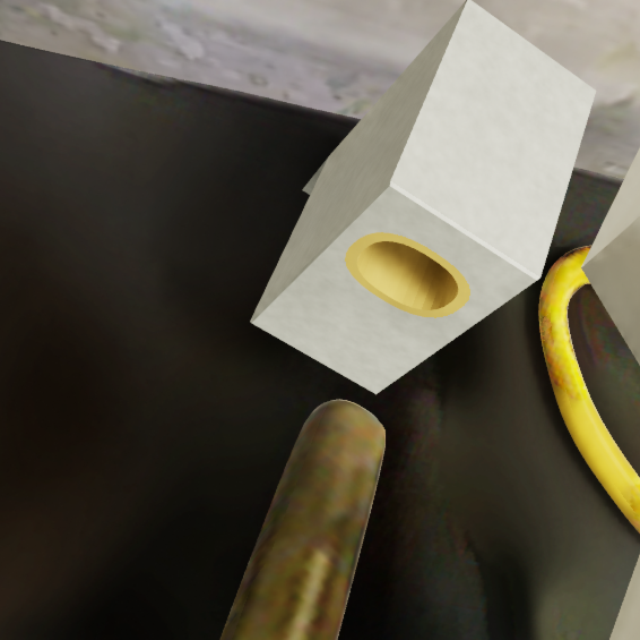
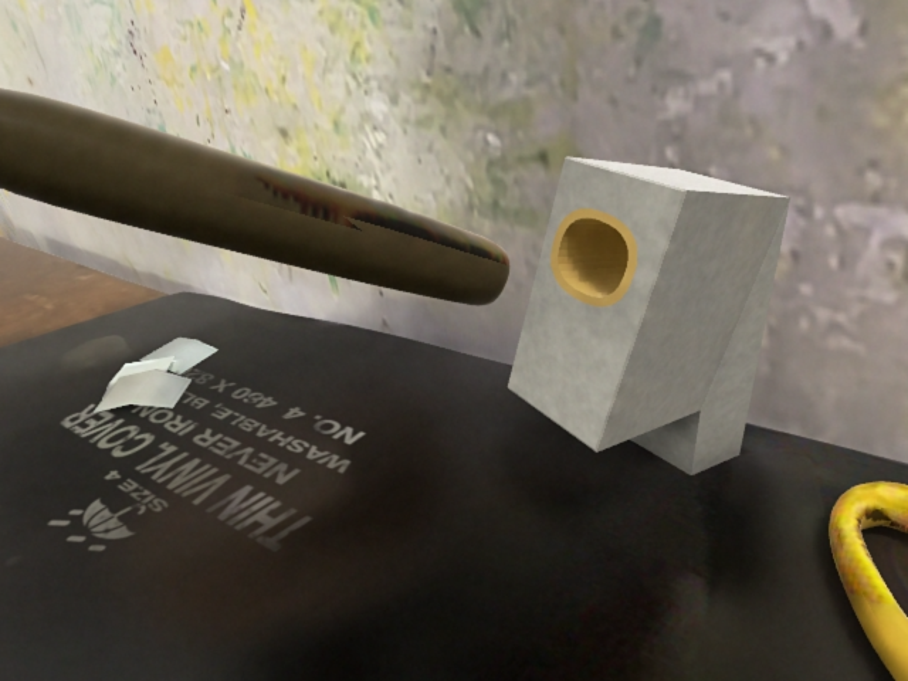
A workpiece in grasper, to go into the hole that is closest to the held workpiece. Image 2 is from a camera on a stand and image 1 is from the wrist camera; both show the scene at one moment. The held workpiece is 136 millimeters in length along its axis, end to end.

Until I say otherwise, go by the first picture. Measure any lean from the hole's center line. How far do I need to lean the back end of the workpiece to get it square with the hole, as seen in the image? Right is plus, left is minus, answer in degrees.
-3°

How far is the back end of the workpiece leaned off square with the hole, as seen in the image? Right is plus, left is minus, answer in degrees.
3°

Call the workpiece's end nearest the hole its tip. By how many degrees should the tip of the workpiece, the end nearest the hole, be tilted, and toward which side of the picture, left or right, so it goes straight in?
3° to the right

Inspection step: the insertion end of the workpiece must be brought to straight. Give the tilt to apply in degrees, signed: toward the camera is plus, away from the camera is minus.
14°

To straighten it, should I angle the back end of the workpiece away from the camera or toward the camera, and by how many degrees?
Away from the camera, 14 degrees

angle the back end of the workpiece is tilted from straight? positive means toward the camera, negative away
+14°

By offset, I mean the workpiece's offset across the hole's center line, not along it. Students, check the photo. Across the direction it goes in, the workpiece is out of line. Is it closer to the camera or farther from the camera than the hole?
Farther

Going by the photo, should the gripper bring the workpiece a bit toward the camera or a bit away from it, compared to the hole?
A bit toward the camera, 1.9 mm.

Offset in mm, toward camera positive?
-1.9 mm
